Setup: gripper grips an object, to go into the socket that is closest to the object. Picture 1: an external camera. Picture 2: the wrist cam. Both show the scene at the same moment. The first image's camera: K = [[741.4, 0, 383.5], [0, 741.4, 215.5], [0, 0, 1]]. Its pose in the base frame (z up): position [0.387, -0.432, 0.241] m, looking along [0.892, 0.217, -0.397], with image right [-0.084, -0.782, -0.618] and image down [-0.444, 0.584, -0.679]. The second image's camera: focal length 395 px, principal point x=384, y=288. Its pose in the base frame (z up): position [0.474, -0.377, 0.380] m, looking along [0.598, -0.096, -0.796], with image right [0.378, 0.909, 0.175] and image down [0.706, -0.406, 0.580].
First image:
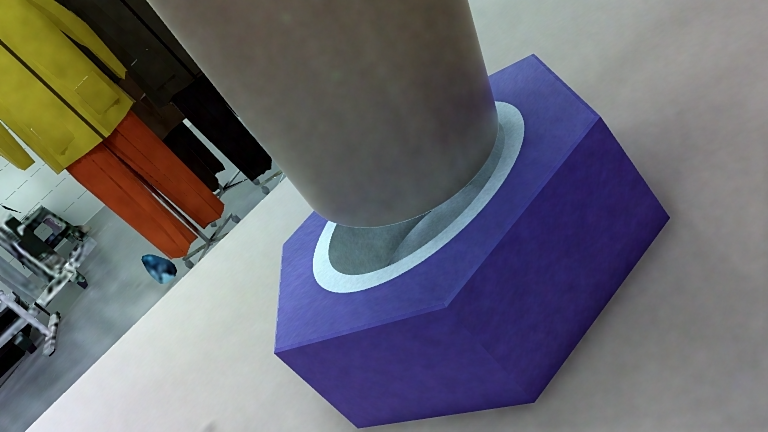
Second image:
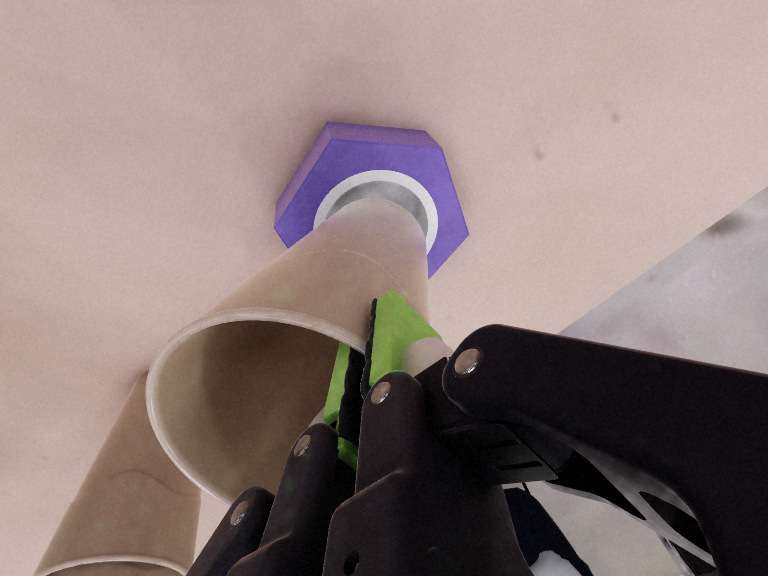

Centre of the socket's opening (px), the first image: x=412, y=191
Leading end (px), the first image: x=399, y=151
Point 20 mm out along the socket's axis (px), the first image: x=373, y=147
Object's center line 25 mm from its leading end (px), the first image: x=369, y=92
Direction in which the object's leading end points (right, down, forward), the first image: [0.37, 0.66, 0.66]
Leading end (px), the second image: x=375, y=247
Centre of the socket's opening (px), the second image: x=377, y=231
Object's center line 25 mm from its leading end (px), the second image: x=368, y=262
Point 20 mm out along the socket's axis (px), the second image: x=382, y=246
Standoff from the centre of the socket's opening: 0.0123 m
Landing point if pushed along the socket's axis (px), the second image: x=372, y=238
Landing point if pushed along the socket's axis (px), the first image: x=421, y=178

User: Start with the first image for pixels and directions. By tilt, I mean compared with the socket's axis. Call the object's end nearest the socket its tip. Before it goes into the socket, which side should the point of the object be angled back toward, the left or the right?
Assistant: It should be angled back toward the right.

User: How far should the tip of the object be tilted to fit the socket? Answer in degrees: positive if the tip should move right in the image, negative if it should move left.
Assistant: +11°

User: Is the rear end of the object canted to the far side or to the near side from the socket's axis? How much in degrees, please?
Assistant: Near side, 18 degrees

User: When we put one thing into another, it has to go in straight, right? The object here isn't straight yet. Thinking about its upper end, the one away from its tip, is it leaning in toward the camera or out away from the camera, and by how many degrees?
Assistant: In toward the camera, 18 degrees.

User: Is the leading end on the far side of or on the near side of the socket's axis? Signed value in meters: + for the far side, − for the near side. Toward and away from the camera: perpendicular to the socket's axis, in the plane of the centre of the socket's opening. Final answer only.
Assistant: 0.0026

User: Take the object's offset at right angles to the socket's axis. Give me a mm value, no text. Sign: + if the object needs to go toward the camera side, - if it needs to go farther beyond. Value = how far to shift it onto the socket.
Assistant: 2.6

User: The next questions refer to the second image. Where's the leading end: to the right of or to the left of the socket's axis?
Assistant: Left

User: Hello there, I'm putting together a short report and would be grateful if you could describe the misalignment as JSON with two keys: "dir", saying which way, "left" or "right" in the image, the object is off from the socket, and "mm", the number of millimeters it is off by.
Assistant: {"dir": "left", "mm": 4.2}

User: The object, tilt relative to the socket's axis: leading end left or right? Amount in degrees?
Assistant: Right, 16 degrees
